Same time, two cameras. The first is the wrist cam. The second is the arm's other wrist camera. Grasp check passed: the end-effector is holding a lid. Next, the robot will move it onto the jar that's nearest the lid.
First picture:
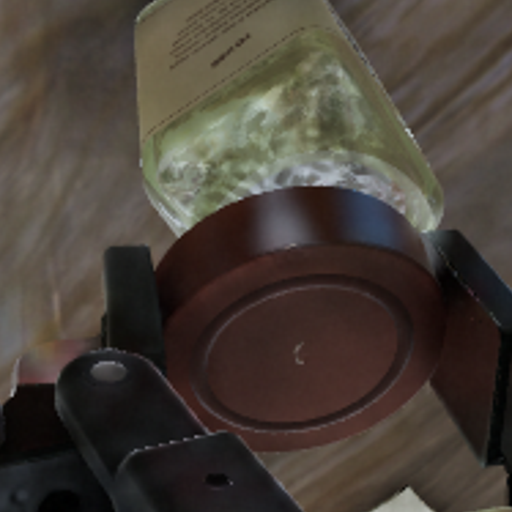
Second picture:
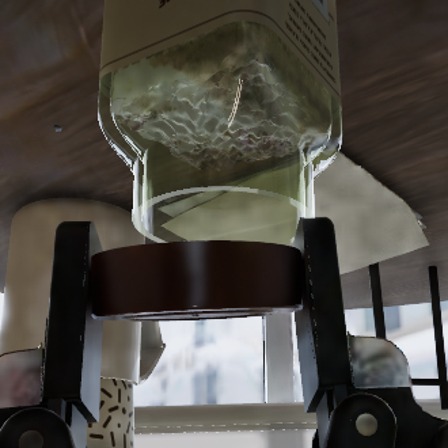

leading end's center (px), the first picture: [288, 300]
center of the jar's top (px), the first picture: [319, 259]
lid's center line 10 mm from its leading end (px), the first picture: [300, 347]
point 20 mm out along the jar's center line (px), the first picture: [342, 332]
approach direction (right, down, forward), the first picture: [0.00, -0.40, 0.91]
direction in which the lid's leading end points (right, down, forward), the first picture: [-0.05, -0.57, 0.82]
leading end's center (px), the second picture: [197, 257]
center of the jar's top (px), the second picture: [224, 224]
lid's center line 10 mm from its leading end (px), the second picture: [199, 303]
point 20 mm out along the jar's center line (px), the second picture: [224, 315]
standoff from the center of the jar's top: 6 mm
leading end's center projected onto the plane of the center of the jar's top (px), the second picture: [198, 229]
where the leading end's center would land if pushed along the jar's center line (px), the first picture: [282, 278]
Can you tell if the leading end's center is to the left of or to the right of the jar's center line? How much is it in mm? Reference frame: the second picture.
left, 6 mm
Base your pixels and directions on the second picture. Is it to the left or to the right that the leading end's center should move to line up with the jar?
right
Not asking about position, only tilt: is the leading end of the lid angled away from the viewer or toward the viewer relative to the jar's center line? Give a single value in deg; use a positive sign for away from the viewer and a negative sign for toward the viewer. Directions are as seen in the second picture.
-11
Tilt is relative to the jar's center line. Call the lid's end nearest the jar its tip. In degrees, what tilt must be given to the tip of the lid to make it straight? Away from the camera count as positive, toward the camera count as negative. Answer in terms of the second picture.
+11°
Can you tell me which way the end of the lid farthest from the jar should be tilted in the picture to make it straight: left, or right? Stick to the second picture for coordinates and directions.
Left
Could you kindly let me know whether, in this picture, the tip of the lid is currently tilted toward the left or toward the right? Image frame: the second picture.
The tip is tilted toward the left.
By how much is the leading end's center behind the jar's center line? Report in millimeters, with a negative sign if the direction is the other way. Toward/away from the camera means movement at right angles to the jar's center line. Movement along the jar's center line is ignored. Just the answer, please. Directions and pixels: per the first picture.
1
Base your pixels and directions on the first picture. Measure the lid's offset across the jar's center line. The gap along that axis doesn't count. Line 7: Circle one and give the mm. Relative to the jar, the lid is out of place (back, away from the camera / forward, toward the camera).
Back, away from the camera, 1 mm
